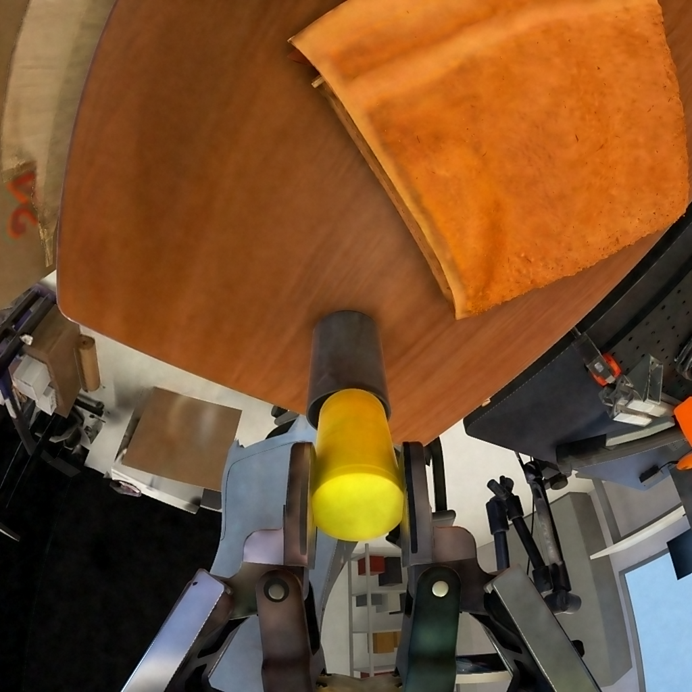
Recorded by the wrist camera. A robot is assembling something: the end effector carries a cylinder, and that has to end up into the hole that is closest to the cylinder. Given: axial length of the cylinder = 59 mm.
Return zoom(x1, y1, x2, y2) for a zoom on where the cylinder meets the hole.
zoom(190, 290, 520, 620)
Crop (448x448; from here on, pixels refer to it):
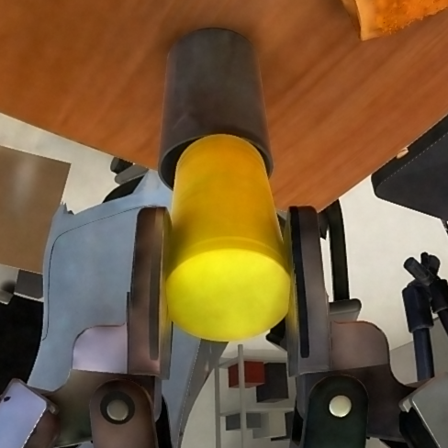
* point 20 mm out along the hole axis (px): [216, 216]
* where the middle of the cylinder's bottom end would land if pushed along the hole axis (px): [219, 141]
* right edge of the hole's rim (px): [270, 169]
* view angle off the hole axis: 55°
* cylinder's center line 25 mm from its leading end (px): [223, 216]
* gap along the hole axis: 14 mm
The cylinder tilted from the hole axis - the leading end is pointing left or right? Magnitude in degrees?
1° left
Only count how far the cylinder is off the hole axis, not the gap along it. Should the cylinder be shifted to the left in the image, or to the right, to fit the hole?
It should be shifted to the left.
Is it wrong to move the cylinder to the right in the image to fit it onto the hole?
Yes
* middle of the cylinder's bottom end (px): [220, 174]
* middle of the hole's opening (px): [215, 171]
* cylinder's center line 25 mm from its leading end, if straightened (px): [222, 242]
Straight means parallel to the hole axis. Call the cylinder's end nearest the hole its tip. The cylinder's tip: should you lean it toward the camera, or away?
toward
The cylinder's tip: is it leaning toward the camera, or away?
away
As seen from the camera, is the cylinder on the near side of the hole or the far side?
near
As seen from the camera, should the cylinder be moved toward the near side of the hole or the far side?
far
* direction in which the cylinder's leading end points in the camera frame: [-0.01, -0.29, 0.96]
